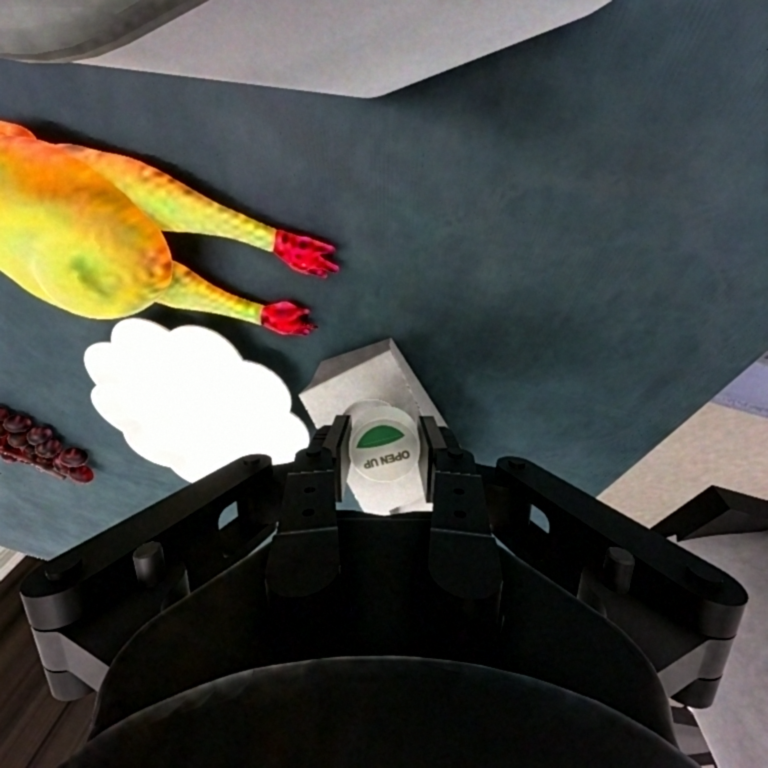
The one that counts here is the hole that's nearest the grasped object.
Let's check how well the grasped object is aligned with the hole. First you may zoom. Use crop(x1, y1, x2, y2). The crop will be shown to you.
crop(300, 300, 470, 470)
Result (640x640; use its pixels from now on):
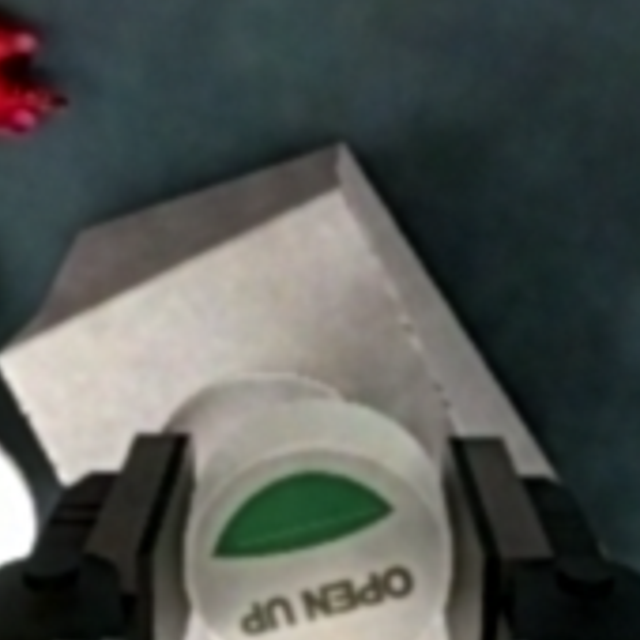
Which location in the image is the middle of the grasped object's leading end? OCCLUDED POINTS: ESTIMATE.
[318, 518]
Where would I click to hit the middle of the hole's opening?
[267, 490]
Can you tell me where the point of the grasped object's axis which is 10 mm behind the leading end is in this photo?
[318, 554]
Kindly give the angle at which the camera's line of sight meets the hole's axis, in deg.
18.8
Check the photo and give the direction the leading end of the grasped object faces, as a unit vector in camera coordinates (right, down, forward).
[0.00, -0.26, 0.96]
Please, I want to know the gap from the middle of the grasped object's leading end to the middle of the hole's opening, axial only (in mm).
32.9
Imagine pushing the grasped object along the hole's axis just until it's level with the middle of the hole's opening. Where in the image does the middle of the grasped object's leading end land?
[315, 442]
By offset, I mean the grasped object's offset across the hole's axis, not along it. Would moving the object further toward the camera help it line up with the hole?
No
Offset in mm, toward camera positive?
7.8 mm
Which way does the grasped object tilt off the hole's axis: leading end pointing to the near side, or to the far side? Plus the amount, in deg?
4.3 degrees to the near side
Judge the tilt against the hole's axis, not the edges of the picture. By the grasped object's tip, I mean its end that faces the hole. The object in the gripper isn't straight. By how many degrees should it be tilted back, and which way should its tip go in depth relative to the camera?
4.3°, tip away from the camera
